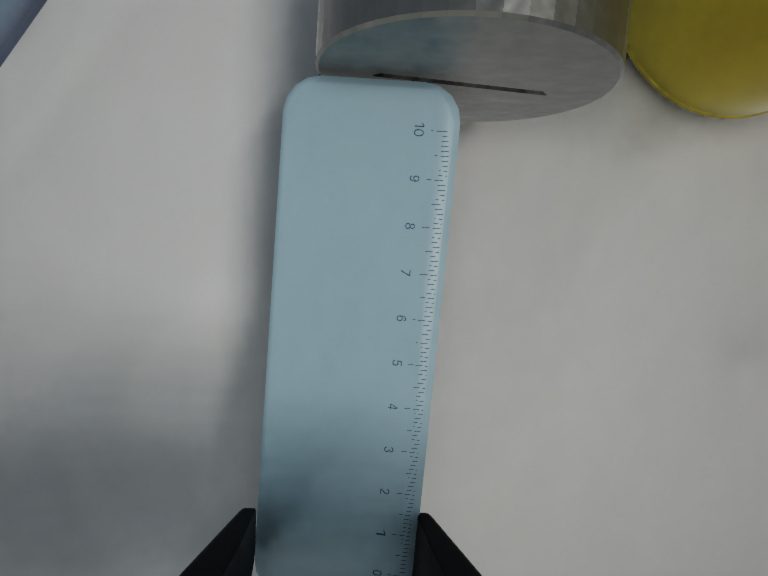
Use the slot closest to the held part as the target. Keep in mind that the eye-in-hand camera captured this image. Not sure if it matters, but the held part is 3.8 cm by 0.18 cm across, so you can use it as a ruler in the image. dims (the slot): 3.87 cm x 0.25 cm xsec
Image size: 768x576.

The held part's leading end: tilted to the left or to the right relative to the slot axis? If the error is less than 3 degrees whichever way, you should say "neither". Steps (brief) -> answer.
Leading end at [373, 78]
50 mm back along its center line: [353, 312]
If it were straight, that would be at [356, 313]
The difference has a component of 3.1 px to the left
At about 4.52 px/mm, that's 3.1 / 4.52 = 0.7 mm
Its tail end leans asin(0.7 / 50) = 1° that way, so its leading end points to the right
=> neither
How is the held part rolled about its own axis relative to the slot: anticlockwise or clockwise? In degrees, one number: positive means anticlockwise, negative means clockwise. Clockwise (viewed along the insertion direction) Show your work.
Across its leading end, its midline runs from [302, 73] to [445, 82]
Matched to the slot, that would run from [300, 69] to [444, 86]
So it's rolled about 10° anticlockwise
=> 10
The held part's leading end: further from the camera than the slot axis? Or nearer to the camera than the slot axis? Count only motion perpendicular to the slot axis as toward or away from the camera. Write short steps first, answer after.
Leading end at [373, 78], slot at [462, 84]
Gap along the axis ≈ 1.2 mm
Pushed straight in, it lands at [373, 72]
Its miss has a component of 6.4 px nearer to the camera
Scale that way ≈ 1.62 px/mm
Offset = 6.4 / 1.62 = 4.0 mm
=> nearer
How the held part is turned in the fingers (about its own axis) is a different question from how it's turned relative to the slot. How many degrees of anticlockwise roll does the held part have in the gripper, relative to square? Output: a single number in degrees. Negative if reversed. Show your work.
Across its leading end, its midline runs from [302, 73] to [445, 82]
Square in the fingers, that would run from [300, 69] to [444, 86]
So it's rolled about 10° anticlockwise
=> 10
